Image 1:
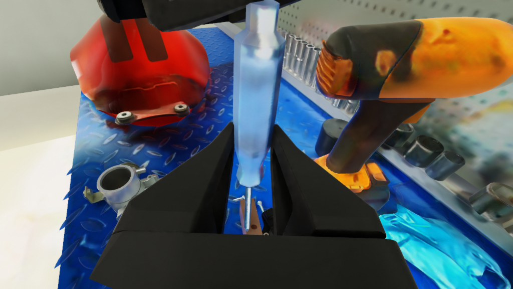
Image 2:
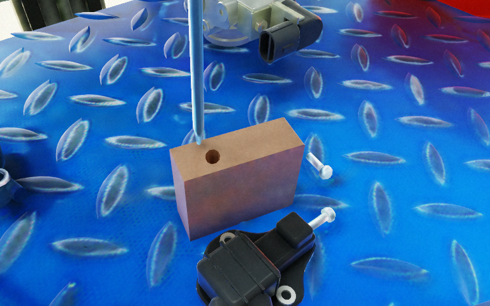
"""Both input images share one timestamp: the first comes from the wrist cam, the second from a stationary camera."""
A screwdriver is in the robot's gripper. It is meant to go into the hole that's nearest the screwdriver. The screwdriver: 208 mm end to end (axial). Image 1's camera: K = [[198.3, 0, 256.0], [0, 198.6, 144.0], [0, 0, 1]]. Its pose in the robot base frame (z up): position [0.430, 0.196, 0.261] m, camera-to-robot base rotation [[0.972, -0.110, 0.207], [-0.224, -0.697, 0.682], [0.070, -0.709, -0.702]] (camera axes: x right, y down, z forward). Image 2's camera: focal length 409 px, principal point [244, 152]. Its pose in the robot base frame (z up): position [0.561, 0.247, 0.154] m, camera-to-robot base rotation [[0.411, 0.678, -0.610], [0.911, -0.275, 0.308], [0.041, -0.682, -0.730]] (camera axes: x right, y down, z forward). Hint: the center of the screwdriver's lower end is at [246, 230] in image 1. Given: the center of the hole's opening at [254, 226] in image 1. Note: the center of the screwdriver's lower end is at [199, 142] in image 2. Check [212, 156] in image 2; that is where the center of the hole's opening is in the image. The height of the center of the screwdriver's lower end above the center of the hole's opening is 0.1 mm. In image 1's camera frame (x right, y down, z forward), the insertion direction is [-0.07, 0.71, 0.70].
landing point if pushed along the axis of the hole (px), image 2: [199, 143]
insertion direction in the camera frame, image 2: [-0.04, 0.68, 0.73]
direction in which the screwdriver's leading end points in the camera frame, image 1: [-0.06, 0.71, 0.70]
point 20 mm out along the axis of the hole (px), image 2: [211, 116]
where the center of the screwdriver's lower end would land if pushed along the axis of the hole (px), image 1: [246, 230]

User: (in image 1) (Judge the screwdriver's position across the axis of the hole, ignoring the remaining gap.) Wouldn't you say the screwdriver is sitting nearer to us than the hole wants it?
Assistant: Yes

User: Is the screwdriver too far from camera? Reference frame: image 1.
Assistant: No
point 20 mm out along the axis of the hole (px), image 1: [255, 218]

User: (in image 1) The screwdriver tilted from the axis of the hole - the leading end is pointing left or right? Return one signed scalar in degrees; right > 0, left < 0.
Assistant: 0
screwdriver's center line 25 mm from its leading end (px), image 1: [247, 220]
